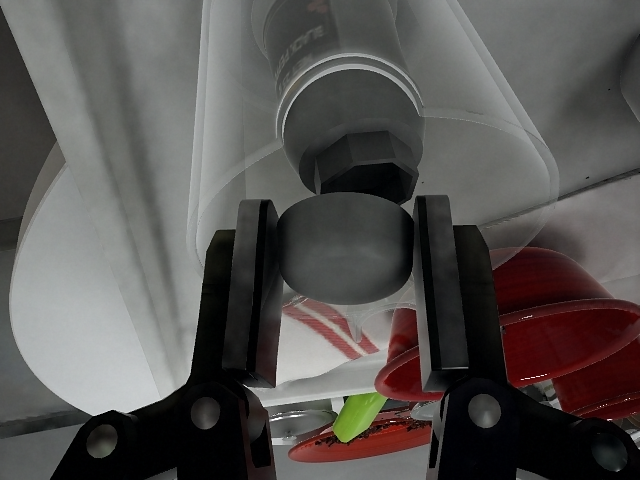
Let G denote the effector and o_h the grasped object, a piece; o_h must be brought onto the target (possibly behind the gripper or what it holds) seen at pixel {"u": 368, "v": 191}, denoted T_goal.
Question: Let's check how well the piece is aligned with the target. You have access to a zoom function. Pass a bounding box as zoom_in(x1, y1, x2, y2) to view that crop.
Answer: zoom_in(170, 60, 500, 390)
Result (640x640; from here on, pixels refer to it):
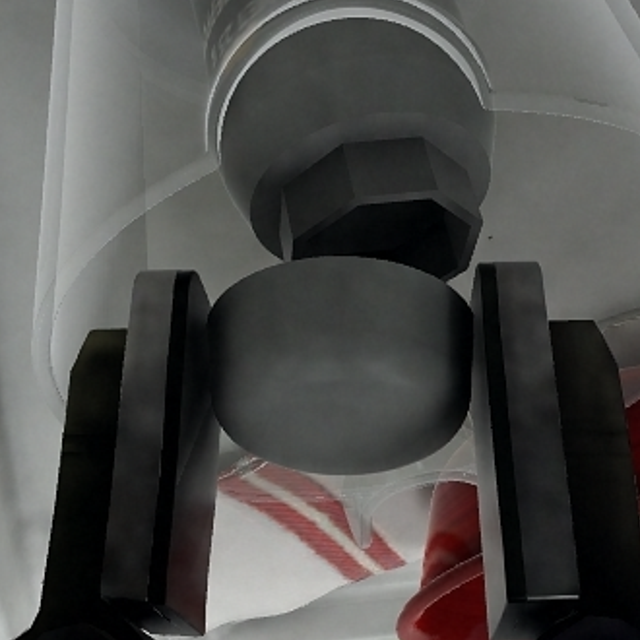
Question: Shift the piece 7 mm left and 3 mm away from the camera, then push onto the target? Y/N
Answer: No. That move goes the wrong way. Tilt the piece's back end 10° right and 2° away from the camera, pivoting on its leading end. Move the piece 7 mm right and 3 mm away from the camera. Then push it straight on.
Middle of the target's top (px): (384,255)
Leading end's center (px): (340,337)
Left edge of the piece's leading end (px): (210,346)
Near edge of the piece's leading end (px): (318,257)
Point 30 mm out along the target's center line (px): (439,477)
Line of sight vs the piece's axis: 58°
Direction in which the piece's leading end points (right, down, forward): [0.03, -0.85, 0.52]
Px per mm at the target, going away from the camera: 4.6
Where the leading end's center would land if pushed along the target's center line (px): (323,257)
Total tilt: 11°
